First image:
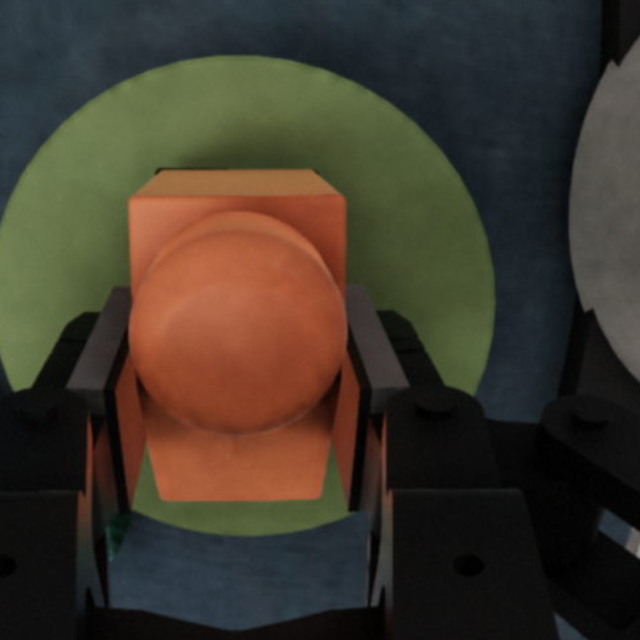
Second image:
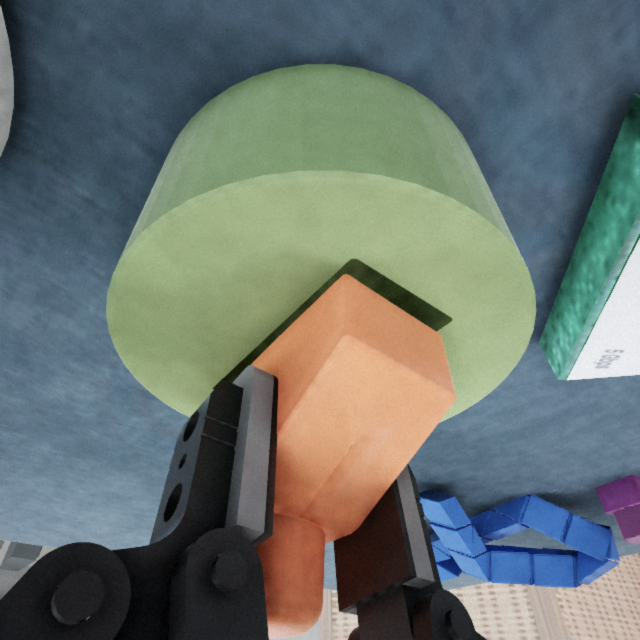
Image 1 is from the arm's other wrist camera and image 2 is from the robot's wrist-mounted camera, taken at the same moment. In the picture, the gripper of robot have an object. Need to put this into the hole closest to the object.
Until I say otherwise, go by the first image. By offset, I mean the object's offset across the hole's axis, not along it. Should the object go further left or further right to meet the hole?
left

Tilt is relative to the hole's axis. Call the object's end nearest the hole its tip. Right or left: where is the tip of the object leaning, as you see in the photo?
left

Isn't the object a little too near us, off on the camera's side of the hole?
Yes
